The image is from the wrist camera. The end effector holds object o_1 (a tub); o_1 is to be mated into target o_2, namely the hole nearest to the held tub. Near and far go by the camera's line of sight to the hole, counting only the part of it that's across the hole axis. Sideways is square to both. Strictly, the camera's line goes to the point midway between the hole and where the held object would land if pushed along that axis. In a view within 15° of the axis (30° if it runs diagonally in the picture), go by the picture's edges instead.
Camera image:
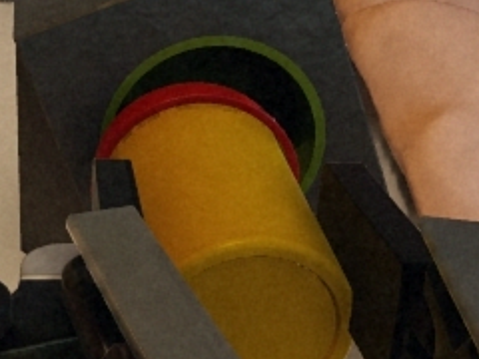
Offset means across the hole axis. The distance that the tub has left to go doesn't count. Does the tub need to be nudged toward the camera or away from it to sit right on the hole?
Toward it

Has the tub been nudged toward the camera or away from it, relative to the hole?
Away from it

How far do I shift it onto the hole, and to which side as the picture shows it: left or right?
7 mm to the right

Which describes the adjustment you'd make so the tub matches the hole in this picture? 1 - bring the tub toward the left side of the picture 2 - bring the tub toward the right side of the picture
2

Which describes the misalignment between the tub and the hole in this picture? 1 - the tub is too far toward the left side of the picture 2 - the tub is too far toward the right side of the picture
1

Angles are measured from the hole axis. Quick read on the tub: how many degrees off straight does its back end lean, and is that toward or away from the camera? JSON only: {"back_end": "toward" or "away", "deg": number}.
{"back_end": "away", "deg": 4}

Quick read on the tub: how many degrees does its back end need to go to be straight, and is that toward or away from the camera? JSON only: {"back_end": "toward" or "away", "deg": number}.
{"back_end": "toward", "deg": 4}
